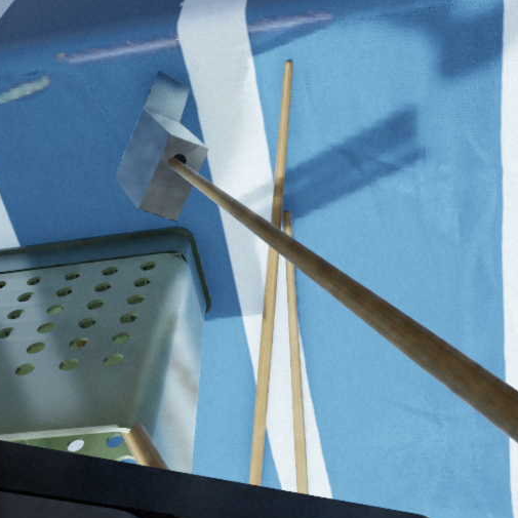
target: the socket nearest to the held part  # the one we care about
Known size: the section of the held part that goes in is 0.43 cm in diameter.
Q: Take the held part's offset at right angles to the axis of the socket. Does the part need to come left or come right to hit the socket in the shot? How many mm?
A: Right, 4.0 mm
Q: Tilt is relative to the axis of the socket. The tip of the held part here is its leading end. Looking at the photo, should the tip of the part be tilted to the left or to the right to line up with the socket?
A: To the right.
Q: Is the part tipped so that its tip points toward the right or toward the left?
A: Its tip points toward the left.
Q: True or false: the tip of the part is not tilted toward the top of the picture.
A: True
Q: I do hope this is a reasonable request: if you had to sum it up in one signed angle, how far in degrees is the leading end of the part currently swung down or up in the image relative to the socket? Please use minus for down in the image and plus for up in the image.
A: -3.2°
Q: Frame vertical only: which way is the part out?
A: Toward the top
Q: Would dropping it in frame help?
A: Yes
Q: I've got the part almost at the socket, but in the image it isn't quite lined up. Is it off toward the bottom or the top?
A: top
